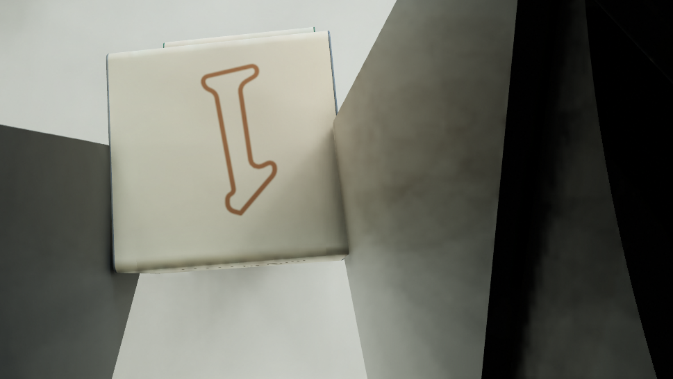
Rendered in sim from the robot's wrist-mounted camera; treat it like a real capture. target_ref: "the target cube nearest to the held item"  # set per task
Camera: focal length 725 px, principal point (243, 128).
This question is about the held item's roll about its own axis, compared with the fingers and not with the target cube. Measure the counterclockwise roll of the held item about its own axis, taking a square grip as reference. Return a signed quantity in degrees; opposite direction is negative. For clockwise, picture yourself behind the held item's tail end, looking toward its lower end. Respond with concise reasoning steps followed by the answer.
Across its lower end, its midline runs from (156, 186) to (333, 171)
Square in the fingers, that would run from (156, 186) to (333, 171)
So it's rolled about 0°
Answer: 0
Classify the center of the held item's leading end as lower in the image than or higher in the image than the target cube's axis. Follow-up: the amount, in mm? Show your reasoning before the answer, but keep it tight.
Lower end at (243, 178), target cube at (243, 105)
Gap along the axis ≈ 12.3 mm
Pushed straight on, it lands at (251, 188)
Its miss has a component of 83.2 px down in the image
Scale that way ≈ 5.18 px/mm
Offset = 83.2 / 5.18 = 16.1 mm
Answer: 16.1 mm lower
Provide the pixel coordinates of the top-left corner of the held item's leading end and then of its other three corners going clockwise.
(152, 103), (325, 86), (342, 260), (160, 274)
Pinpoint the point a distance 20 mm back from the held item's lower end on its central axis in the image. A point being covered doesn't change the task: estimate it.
(227, 159)
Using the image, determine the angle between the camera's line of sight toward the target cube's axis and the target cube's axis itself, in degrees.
16
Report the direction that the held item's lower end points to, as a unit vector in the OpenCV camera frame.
[0.12, 0.21, 0.97]
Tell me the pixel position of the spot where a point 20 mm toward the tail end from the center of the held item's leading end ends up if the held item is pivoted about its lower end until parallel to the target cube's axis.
(227, 158)
